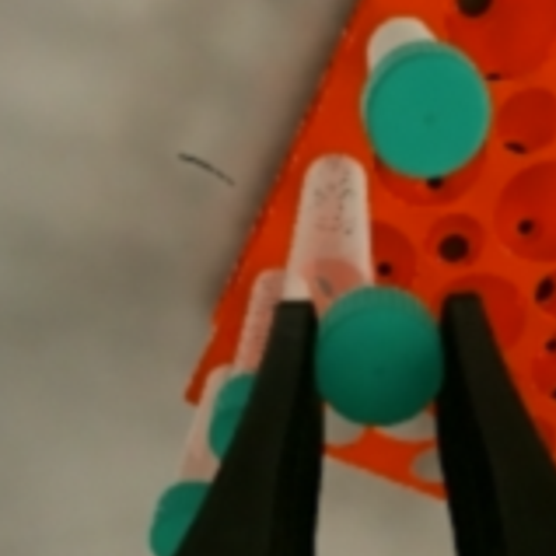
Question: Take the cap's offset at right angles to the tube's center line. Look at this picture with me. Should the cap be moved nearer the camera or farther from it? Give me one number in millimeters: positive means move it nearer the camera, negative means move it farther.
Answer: +1.9 mm

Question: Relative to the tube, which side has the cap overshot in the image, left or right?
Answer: Right

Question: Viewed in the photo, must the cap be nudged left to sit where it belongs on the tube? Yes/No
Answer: Yes

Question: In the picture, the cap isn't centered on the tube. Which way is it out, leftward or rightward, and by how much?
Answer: Rightward, 8.7 mm

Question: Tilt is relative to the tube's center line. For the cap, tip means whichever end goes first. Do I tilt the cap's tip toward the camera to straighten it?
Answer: Yes.
